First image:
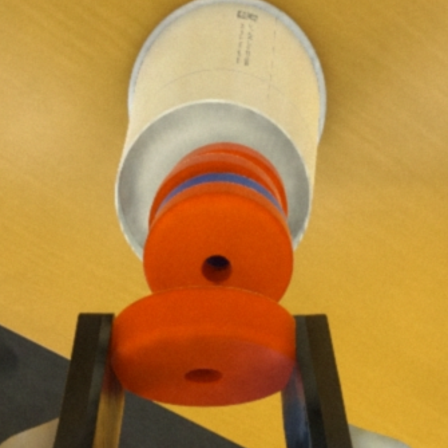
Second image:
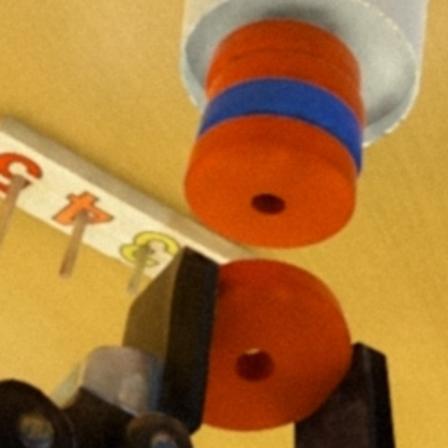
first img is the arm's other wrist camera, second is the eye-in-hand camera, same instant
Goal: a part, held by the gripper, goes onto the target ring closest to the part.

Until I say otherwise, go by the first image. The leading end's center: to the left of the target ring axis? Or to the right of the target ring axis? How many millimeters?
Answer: left, 1.3 mm
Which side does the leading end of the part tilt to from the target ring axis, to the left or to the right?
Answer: left
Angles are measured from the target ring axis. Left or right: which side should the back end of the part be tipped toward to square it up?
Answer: Left
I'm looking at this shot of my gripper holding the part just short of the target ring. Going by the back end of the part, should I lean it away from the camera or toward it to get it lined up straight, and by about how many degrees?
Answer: Toward the camera, 27°
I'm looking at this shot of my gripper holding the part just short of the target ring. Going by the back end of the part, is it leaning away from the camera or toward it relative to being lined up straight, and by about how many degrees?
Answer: Away from the camera, 27°
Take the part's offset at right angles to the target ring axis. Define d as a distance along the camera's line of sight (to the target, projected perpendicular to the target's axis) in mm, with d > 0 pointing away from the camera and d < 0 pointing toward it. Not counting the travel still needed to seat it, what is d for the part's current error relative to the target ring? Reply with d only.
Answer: -1.9
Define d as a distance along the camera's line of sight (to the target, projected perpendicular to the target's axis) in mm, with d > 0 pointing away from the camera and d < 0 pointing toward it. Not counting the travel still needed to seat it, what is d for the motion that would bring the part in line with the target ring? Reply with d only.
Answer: 1.9
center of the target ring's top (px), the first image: (216, 269)
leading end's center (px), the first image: (203, 332)
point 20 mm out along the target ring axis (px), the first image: (212, 314)
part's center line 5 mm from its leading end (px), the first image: (203, 354)
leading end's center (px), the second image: (249, 333)
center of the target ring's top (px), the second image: (268, 205)
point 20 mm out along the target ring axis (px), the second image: (256, 285)
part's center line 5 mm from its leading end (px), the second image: (252, 350)
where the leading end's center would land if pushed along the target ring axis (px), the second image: (267, 211)
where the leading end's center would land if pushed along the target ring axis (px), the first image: (212, 262)
